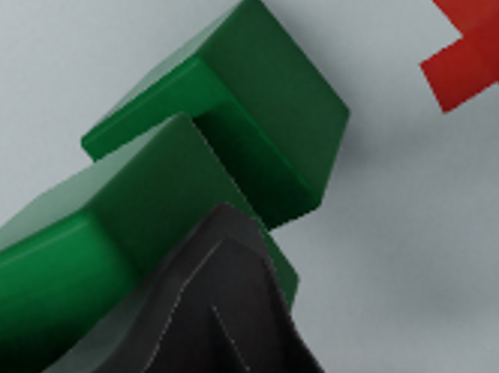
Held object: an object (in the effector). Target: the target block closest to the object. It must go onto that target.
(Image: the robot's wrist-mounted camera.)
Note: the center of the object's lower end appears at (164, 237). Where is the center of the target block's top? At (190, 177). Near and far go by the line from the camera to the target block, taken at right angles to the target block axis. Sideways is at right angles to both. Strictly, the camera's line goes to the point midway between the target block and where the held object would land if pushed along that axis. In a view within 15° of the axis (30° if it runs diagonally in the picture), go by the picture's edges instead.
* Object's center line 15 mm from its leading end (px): (140, 270)
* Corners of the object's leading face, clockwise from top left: (38, 194), (186, 107), (304, 277), (146, 339)
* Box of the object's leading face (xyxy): [38, 107, 304, 339]
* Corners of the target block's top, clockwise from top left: (74, 144), (193, 57), (321, 209), (187, 270)
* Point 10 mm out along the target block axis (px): (174, 199)
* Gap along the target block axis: 17.5 mm
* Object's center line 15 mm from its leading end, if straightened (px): (136, 278)
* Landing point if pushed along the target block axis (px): (191, 196)
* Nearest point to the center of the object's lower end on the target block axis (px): (161, 217)
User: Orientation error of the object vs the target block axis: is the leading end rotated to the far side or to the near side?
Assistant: Far side
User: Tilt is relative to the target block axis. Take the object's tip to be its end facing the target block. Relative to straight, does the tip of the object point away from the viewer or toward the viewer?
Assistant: away
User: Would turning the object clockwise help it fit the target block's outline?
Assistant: No.
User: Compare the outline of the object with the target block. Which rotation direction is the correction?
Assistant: Counterclockwise
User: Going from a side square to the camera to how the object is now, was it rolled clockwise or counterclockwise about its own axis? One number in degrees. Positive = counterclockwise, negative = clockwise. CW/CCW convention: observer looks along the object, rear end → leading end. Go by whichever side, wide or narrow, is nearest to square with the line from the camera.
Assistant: -24
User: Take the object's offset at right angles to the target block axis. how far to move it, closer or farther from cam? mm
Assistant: closer, 5.5 mm
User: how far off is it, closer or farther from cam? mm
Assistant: farther, 5.5 mm
